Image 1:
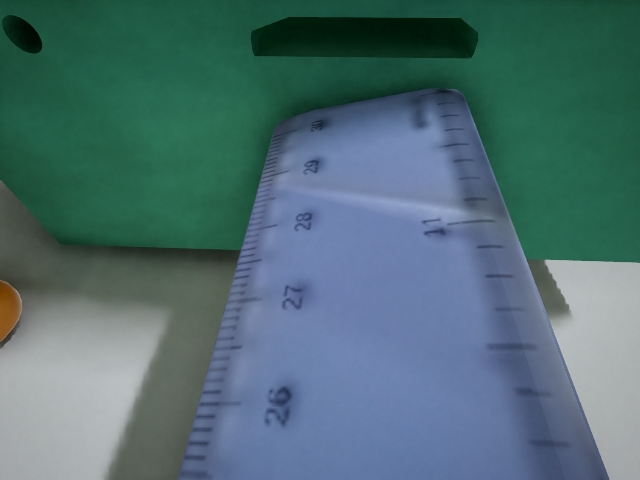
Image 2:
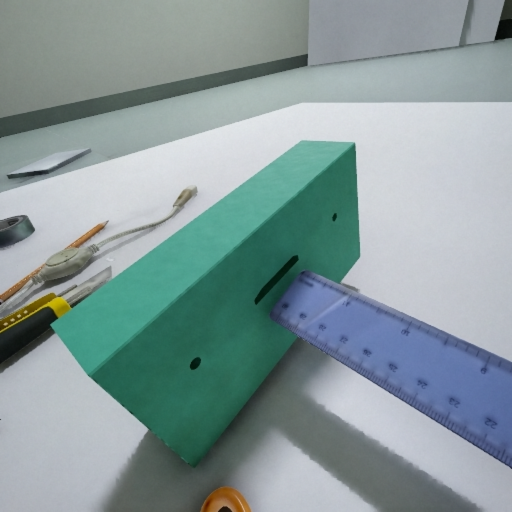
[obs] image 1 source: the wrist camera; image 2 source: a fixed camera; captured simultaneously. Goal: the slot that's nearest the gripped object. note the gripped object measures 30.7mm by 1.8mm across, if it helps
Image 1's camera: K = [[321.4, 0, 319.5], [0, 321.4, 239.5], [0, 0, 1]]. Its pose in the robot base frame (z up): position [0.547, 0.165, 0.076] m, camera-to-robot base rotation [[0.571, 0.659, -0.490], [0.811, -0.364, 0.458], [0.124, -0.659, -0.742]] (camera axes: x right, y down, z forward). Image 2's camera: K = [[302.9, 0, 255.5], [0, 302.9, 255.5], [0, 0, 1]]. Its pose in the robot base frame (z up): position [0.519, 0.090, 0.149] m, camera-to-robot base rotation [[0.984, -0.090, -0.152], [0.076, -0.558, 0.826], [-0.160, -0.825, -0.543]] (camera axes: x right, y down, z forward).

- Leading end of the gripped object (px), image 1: (359, 104)
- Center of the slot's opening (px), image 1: (363, 38)
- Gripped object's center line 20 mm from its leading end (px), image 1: (359, 186)
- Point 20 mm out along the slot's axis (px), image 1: (371, 97)
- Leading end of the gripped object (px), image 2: (284, 291)
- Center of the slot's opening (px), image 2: (277, 277)
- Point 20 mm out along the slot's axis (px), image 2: (313, 291)
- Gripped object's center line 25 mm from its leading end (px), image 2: (329, 315)
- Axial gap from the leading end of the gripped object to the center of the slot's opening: 2.1 mm
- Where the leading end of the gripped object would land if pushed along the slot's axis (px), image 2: (281, 290)
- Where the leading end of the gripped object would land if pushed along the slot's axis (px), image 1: (359, 98)
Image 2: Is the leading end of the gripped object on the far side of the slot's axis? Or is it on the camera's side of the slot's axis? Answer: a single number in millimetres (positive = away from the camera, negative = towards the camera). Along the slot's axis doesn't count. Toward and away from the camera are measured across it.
7.7
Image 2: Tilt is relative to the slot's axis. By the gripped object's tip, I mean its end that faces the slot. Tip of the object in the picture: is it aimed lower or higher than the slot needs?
higher
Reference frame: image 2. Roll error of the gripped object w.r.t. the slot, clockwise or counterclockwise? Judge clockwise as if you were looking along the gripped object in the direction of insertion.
Counterclockwise
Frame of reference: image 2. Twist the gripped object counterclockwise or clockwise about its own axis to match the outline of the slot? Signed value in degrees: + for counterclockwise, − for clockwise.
-14
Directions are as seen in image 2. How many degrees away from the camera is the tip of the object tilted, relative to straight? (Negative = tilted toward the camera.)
-3°
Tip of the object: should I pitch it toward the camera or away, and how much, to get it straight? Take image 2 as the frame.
Away, 3°
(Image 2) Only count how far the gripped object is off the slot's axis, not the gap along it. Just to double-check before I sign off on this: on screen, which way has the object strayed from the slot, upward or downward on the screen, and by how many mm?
Downward, 5.0 mm
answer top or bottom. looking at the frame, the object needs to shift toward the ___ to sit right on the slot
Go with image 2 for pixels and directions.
top
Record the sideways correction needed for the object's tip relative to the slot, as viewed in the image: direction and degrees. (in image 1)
Left, 3°
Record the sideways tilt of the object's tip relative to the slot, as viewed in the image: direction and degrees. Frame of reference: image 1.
Right, 3°
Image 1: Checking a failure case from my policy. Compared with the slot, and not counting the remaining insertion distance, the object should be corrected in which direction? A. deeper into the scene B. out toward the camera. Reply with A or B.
B
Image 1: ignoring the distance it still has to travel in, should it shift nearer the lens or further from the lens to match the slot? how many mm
nearer the lens, 9.0 mm
